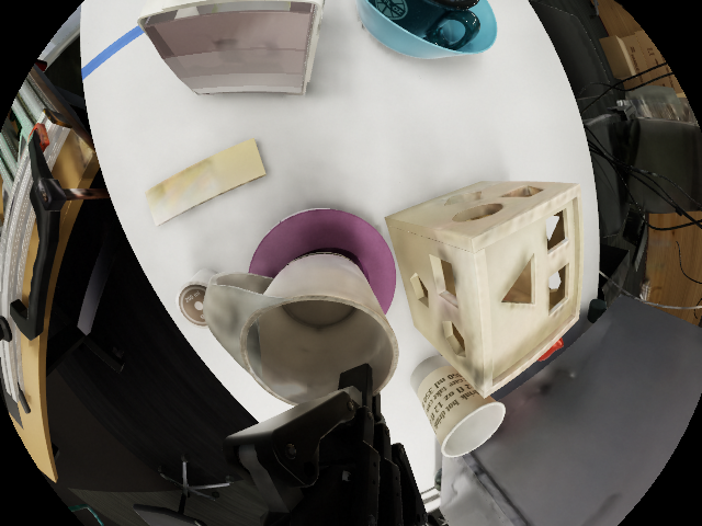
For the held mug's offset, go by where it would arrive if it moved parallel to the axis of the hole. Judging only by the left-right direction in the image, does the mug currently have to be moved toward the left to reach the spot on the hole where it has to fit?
No

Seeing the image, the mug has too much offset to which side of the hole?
The left

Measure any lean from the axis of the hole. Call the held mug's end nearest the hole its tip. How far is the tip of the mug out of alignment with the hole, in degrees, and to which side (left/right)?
6 degrees, right

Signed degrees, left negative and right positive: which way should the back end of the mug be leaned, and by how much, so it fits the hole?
+6°

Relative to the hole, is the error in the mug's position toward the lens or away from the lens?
Toward the lens
